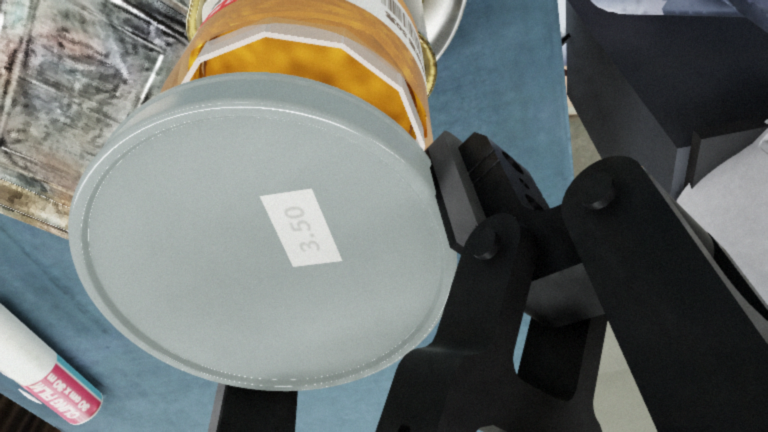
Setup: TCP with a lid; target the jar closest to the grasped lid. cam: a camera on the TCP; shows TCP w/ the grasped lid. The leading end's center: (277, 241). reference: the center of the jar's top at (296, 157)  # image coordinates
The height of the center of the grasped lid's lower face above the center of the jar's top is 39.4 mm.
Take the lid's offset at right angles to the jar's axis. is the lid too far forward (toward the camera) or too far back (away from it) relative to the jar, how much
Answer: too far forward, 3 mm
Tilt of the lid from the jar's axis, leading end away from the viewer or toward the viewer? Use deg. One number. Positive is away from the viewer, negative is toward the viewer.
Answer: 6.1
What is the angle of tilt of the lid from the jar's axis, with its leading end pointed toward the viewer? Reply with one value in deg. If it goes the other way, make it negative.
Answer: -6.1
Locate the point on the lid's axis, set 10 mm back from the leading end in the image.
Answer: (270, 269)
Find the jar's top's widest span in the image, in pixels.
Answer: 259 px
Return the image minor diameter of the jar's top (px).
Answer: 207 px
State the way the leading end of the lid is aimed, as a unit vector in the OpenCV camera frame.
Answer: [-0.02, -0.59, 0.81]
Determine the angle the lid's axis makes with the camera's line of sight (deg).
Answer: 39.9 degrees
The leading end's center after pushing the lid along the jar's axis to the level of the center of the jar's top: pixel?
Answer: (297, 148)
